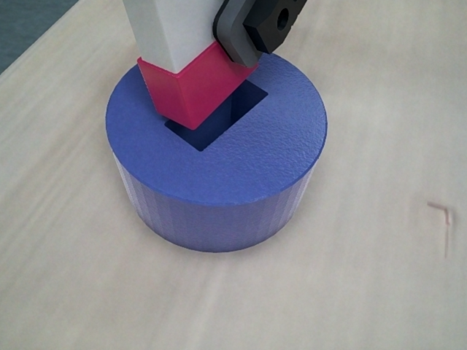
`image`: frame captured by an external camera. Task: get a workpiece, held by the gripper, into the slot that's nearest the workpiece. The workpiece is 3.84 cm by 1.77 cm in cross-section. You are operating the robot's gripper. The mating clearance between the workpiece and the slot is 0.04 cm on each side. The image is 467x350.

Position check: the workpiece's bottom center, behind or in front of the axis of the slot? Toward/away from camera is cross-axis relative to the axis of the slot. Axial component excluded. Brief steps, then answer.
Bottom at (209, 88), slot at (218, 108)
Gap along the axis ≈ 7.6 mm
Pushed straight in, it lands at (209, 103)
Its miss has a component of 4.9 px away from the viewer
Scale that way ≈ 1.93 px/mm
Offset = 4.9 / 1.93 = 2.5 mm
So: behind

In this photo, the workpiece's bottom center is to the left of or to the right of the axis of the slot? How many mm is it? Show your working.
Bottom at (209, 88), slot at (218, 108)
Gap along the axis ≈ 7.6 mm
Pushed straight in, it lands at (209, 103)
Its miss has a component of 9.1 px to the left
Scale that way ≈ 2.64 px/mm
Offset = 9.1 / 2.64 = 3.4 mm
So: 3.4 mm left

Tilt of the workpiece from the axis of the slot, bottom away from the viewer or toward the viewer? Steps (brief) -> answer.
If it were straight, the workpiece would be seen about 47° from end-on
It's seen about 51° from end-on
Its top leans 51 - 47 = 4° away from the viewer, so its bottom points toward the viewer
So: toward

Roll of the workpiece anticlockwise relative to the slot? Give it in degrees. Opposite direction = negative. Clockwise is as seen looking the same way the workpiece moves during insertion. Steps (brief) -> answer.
Across its bottom, its midline runs from (174, 121) to (240, 58)
Matched to the slot, that would run from (171, 120) to (243, 60)
So it's rolled about 4° anticlockwise
So: 4

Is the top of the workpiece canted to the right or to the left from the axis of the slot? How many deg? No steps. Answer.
10 degrees left

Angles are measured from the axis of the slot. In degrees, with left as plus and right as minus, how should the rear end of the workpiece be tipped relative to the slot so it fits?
-10°
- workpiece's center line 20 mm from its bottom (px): (198, 39)
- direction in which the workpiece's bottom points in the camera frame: [0.12, 0.59, 0.80]
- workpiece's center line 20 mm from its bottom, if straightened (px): (209, 41)
